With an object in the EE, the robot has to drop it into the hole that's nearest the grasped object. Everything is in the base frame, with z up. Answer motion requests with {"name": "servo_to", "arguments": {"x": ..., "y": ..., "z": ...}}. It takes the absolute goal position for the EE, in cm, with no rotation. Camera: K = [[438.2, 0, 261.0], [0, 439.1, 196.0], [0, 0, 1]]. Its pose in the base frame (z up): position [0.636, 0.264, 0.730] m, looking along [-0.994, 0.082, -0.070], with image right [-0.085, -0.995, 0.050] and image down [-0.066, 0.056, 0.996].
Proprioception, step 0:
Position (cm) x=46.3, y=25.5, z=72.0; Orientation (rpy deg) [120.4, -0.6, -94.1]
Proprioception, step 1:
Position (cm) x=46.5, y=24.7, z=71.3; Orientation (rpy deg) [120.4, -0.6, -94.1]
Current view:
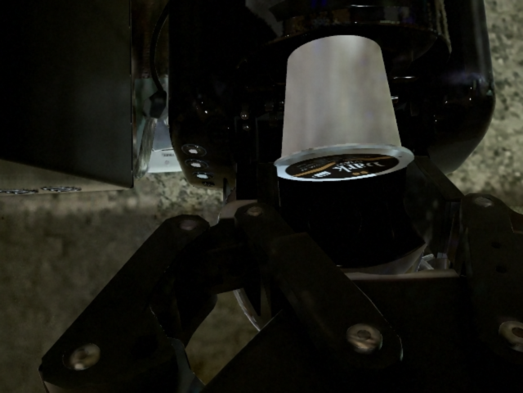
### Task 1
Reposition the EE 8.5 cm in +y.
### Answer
{"name": "servo_to", "arguments": {"x": 46.5, "y": 33.2, "z": 71.3}}
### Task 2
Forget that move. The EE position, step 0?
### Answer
x=46.3, y=25.5, z=72.0
